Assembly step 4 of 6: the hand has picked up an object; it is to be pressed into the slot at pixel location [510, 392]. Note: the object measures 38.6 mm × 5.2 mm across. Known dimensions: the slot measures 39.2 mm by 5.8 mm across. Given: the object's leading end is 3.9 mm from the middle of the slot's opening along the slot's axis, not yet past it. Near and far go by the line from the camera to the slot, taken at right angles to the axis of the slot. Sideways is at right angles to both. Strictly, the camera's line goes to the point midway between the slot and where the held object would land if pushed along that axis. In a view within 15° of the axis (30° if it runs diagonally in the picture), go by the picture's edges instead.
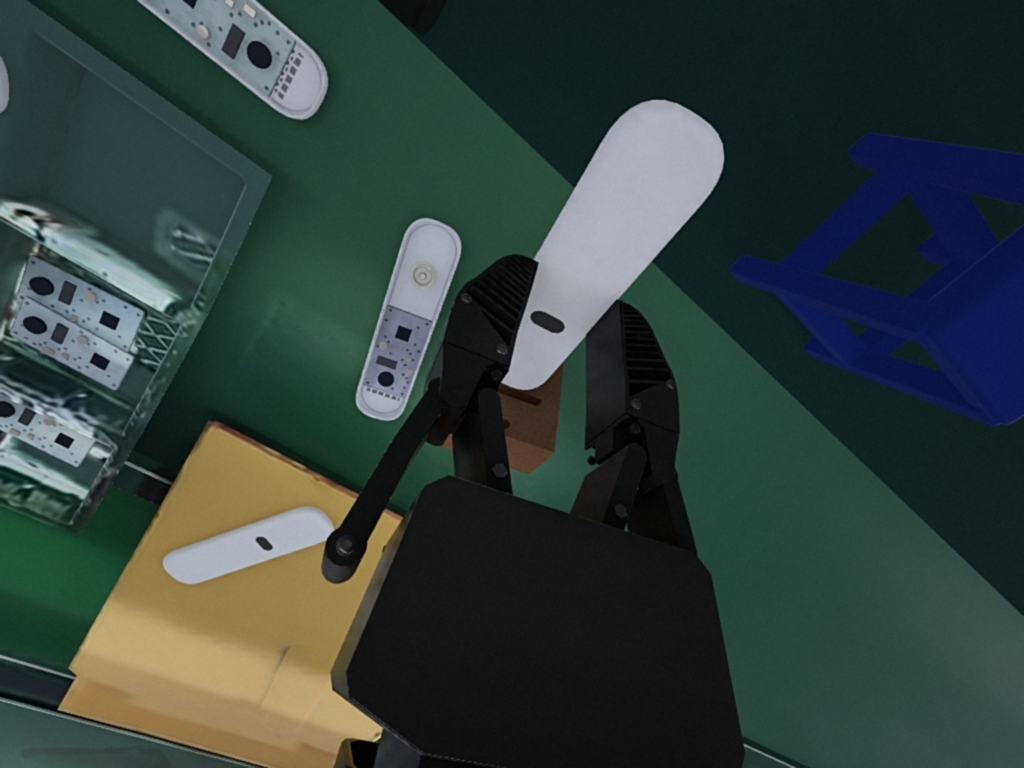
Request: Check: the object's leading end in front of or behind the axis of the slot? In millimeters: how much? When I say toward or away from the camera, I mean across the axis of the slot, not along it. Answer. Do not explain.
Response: 0.1 mm behind
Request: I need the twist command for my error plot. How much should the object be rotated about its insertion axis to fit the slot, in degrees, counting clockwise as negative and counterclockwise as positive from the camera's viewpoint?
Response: 6°
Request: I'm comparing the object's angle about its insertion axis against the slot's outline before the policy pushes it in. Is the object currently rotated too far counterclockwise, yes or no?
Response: No.
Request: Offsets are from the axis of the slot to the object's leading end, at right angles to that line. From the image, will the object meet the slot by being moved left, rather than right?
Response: No
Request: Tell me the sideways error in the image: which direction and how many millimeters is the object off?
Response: Left, 7.4 mm
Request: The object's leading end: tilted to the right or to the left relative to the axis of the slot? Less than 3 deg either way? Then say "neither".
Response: neither
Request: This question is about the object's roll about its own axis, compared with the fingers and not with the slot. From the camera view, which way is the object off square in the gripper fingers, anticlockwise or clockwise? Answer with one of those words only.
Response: clockwise
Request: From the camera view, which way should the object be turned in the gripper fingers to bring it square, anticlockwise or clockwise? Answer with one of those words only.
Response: anticlockwise
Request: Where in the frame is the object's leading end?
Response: (502, 381)
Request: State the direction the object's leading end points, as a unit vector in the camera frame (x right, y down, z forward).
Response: [-0.38, 0.49, 0.79]
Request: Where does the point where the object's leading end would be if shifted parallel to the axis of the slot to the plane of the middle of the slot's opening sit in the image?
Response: (500, 384)
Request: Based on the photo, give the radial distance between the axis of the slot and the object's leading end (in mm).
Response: 7.4
